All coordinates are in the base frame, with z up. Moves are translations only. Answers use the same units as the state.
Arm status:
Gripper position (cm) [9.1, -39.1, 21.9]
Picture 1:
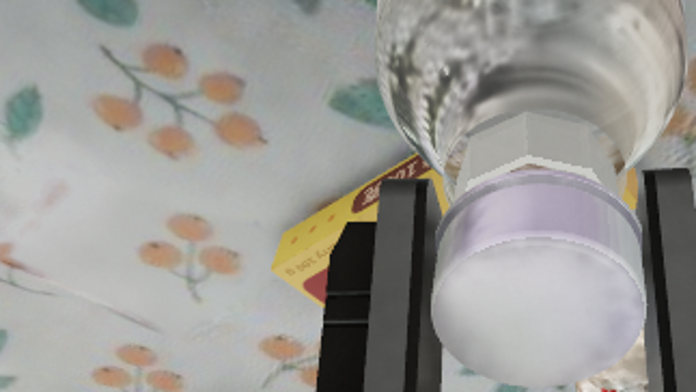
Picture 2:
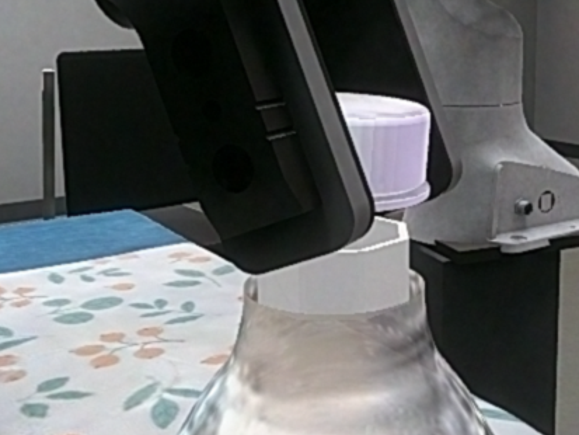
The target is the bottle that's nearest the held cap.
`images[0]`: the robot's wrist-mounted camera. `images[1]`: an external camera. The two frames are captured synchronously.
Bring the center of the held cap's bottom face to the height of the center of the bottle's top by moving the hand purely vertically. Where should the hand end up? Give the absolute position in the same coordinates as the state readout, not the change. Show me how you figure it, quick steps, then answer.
Now at [9.1, -39.1, 21.9]
Move by [0.0, 0.0, -0.7]
x: 9.1 + 0.0 = 9.1
y: -39.1 + 0.0 = -39.1
z: 21.9 - 0.7 = 21.2
=> [9.1, -39.1, 21.2]
